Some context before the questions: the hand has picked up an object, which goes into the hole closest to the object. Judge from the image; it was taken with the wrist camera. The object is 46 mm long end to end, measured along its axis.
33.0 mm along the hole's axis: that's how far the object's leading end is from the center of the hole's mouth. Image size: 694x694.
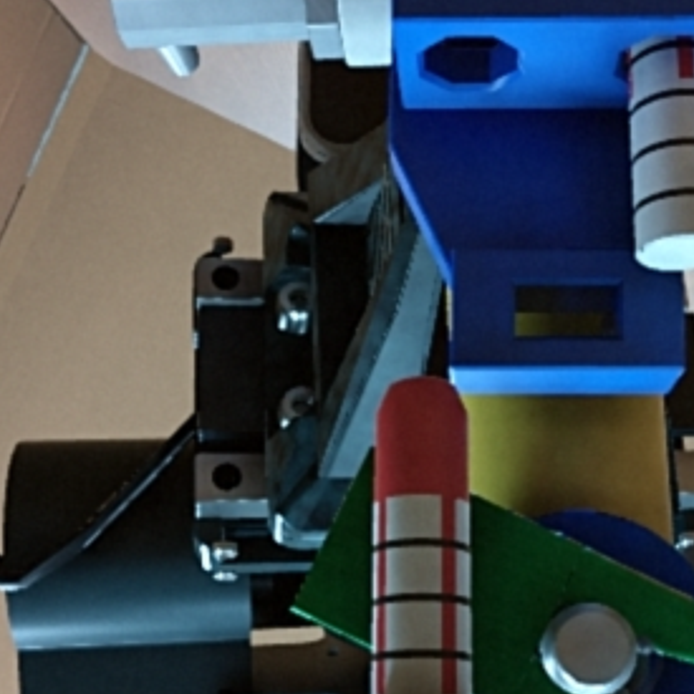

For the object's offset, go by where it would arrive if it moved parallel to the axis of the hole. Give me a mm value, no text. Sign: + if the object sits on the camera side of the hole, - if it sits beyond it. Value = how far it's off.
-1.4
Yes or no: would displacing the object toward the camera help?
Yes
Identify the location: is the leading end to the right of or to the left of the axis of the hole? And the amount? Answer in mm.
5.0 mm left
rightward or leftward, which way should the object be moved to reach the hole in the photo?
rightward
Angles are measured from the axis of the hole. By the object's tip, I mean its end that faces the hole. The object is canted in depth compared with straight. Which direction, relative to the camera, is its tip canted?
Away from the camera
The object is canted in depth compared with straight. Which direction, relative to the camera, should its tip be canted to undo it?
Toward the camera
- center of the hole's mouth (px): x=470, y=64
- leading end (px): x=422, y=386
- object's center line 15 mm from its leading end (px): x=421, y=536
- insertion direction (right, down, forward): [0.00, -0.99, 0.15]
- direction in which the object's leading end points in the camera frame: [0.00, -0.97, 0.25]
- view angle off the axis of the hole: 61°
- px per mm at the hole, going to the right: 9.9
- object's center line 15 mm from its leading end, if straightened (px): x=422, y=539
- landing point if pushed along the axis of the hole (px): x=421, y=71
